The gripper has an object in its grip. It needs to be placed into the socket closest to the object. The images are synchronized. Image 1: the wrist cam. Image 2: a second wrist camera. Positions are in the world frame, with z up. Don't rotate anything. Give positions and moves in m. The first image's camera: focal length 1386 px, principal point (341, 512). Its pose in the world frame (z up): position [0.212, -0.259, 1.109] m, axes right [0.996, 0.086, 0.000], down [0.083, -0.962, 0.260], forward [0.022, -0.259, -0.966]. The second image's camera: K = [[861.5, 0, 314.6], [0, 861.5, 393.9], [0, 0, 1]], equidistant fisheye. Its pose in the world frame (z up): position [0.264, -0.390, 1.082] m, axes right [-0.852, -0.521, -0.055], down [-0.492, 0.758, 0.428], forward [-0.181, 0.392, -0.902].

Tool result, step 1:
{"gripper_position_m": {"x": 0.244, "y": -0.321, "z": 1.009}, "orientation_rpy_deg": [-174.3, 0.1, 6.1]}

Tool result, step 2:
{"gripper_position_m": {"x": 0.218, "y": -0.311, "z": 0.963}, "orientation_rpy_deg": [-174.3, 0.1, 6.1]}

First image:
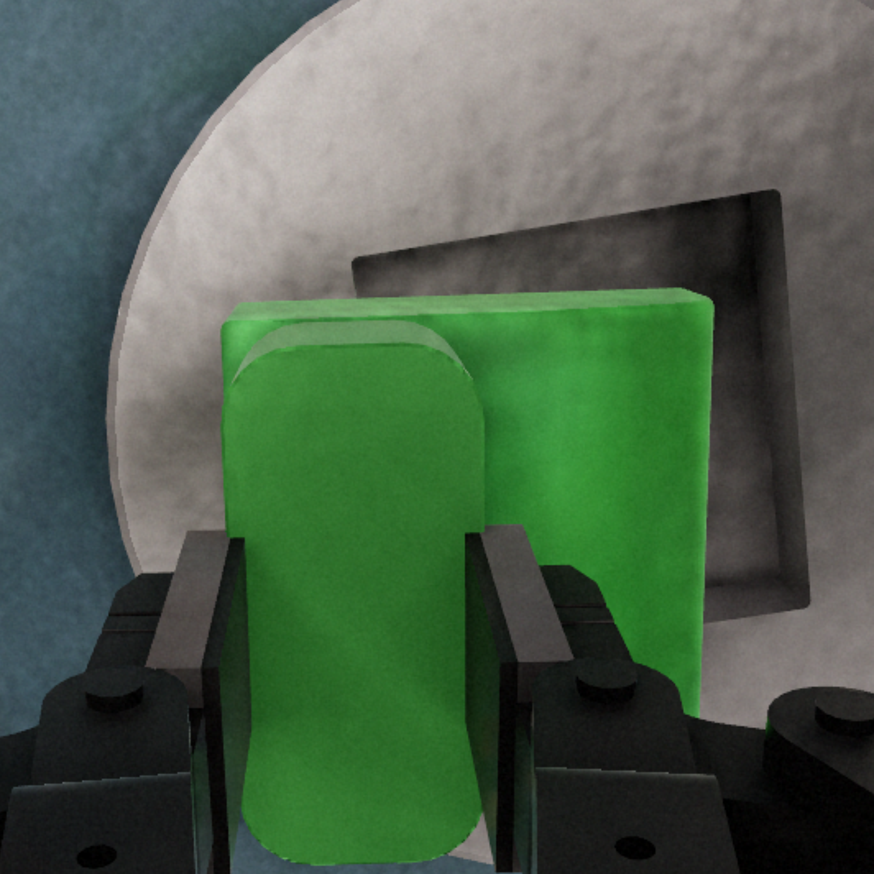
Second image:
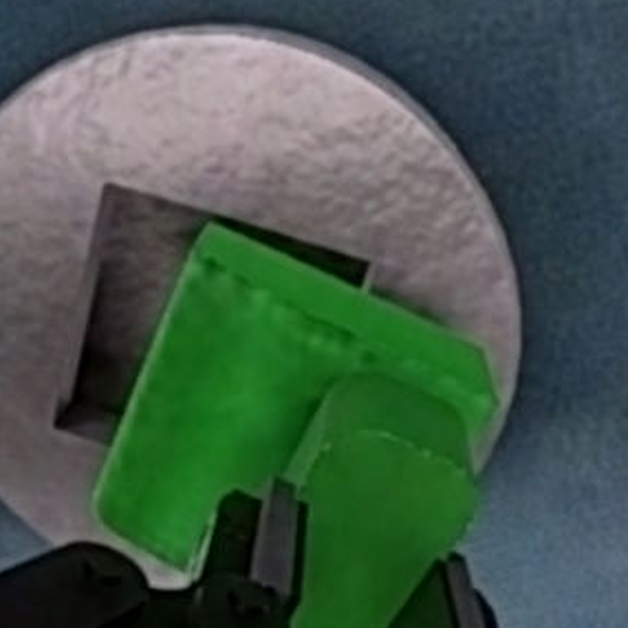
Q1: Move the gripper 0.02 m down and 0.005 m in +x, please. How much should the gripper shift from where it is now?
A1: {"x": 0.005, "y": 0.000, "z": -0.020}
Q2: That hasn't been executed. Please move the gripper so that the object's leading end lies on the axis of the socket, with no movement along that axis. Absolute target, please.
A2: {"x": 0.239, "y": -0.302, "z": 0.963}
